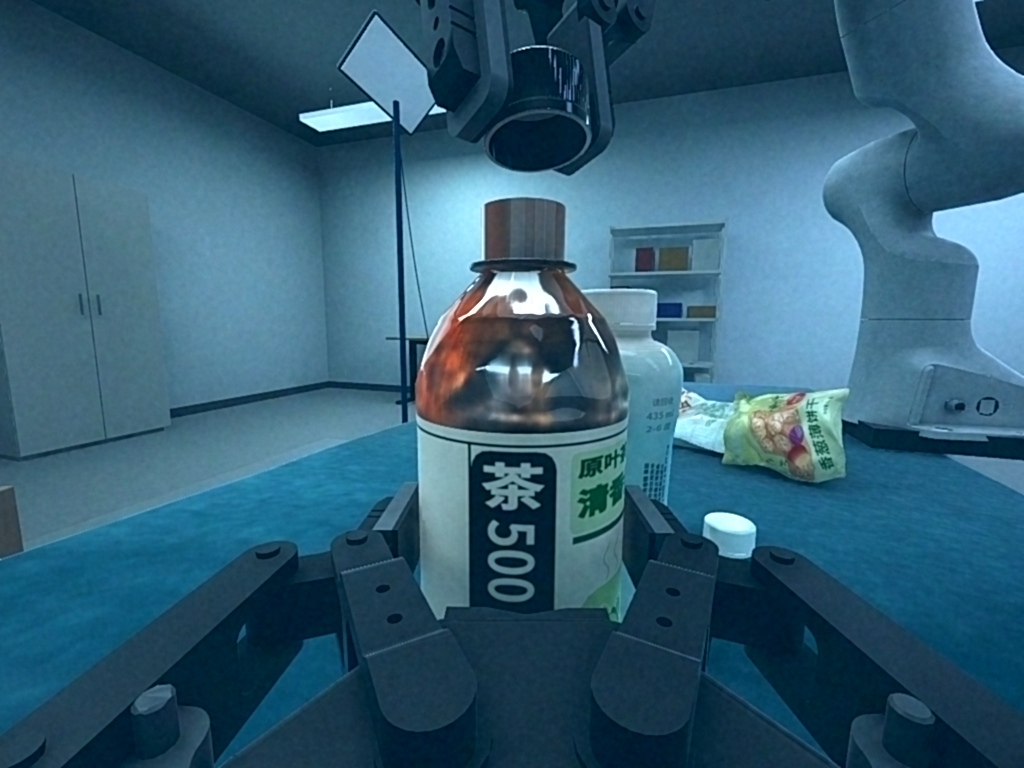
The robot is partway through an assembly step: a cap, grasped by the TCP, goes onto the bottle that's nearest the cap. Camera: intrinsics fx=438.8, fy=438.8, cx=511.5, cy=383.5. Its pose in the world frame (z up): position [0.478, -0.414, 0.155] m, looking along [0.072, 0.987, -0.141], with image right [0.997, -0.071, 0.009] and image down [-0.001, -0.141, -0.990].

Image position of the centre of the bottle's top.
(523, 208)
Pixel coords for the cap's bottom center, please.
(537, 145)
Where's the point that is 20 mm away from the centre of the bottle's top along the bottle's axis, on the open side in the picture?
(524, 137)
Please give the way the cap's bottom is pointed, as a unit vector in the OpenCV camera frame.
[0.06, 1.00, -0.04]
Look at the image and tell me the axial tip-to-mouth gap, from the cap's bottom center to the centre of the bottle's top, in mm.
15.6 mm
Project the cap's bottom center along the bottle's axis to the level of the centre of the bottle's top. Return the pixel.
(536, 203)
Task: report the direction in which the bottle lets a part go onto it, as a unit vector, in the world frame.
[0.00, 0.00, -1.00]
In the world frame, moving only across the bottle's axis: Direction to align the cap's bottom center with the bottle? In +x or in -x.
-x
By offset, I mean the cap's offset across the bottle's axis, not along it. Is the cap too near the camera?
Yes
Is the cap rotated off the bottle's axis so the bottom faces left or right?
right
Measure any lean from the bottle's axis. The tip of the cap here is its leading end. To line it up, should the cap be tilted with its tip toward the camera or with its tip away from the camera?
Tilt it 10° with its tip away from the camera.
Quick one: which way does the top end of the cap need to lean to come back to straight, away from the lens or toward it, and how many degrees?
Toward the lens, 10°
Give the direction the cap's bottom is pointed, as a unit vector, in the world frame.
[0.05, -0.18, -0.98]
